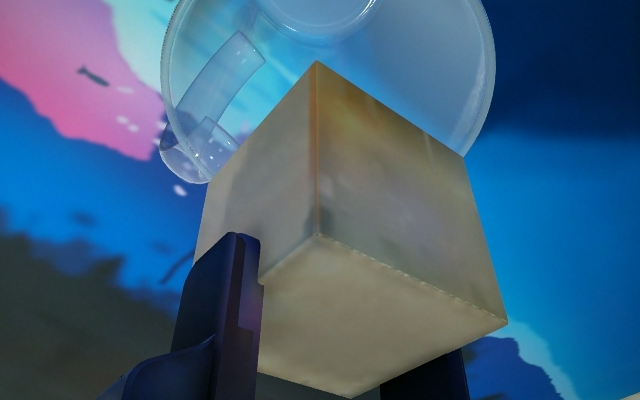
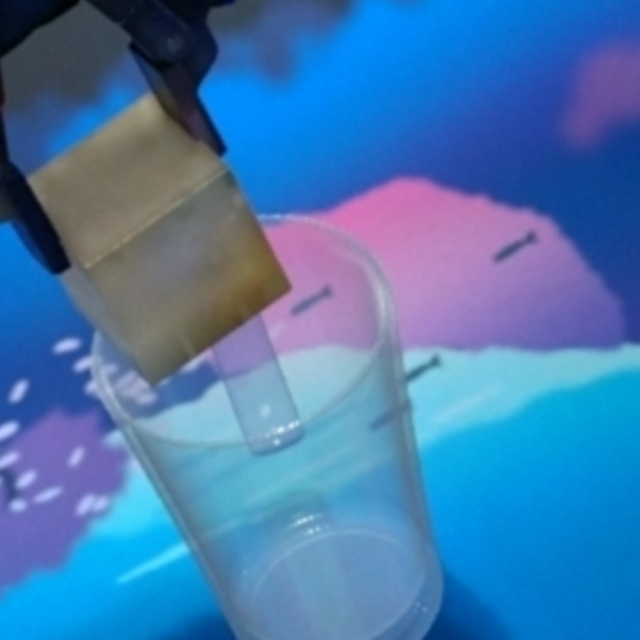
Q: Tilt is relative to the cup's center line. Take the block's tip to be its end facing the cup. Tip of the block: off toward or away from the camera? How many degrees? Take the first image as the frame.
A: Toward, 8°
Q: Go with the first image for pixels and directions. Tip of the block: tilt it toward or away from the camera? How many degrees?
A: Away, 8°
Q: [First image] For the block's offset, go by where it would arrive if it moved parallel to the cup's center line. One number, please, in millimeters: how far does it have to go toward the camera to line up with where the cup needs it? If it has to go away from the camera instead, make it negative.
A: +15.0 mm
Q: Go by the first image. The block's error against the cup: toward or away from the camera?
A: Away
